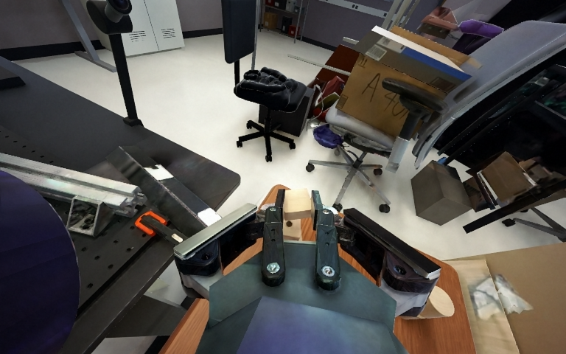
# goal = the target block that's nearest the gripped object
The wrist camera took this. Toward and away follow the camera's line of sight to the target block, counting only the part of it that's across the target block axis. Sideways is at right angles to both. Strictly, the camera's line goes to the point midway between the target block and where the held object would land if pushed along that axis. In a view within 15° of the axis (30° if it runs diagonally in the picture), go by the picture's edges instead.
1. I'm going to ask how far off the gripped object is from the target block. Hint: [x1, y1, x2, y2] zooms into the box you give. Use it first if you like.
[240, 170, 340, 270]
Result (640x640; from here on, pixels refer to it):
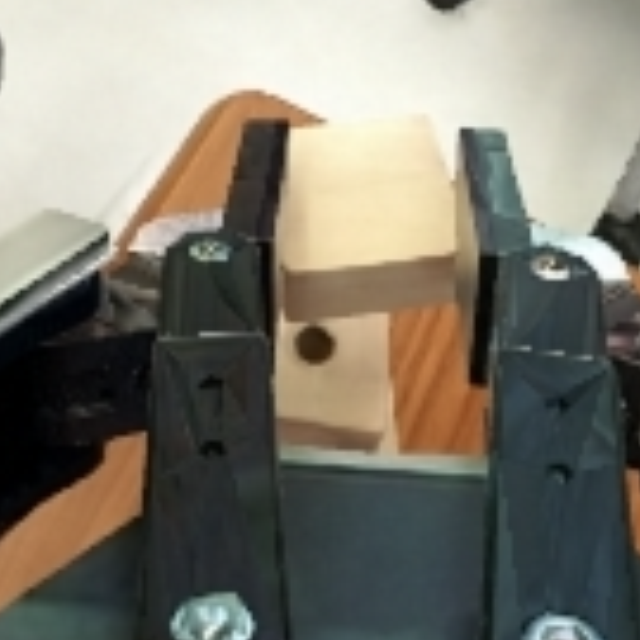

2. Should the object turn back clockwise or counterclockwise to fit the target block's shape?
clockwise

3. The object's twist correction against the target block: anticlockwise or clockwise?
The twist correction is clockwise.

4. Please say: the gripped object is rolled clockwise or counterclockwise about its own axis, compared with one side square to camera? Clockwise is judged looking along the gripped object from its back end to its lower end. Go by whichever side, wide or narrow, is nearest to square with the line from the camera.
Counterclockwise

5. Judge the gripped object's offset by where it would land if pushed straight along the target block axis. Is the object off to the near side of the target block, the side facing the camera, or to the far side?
far

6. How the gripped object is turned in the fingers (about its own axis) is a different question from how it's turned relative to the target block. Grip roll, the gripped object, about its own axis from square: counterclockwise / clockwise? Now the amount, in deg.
Counterclockwise, 12 degrees

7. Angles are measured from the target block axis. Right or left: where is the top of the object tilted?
left

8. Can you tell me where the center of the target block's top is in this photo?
(315, 344)

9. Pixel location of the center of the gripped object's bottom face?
(357, 241)

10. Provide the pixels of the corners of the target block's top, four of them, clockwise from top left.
(246, 261), (391, 285), (389, 433), (229, 409)

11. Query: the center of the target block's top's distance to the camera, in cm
22.3 cm

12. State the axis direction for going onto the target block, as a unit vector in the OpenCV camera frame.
[-0.17, 0.65, 0.74]

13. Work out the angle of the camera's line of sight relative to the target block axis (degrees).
29 degrees

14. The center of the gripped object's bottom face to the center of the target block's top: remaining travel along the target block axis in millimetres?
34.8 mm

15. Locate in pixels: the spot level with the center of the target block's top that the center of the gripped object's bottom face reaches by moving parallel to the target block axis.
(316, 336)
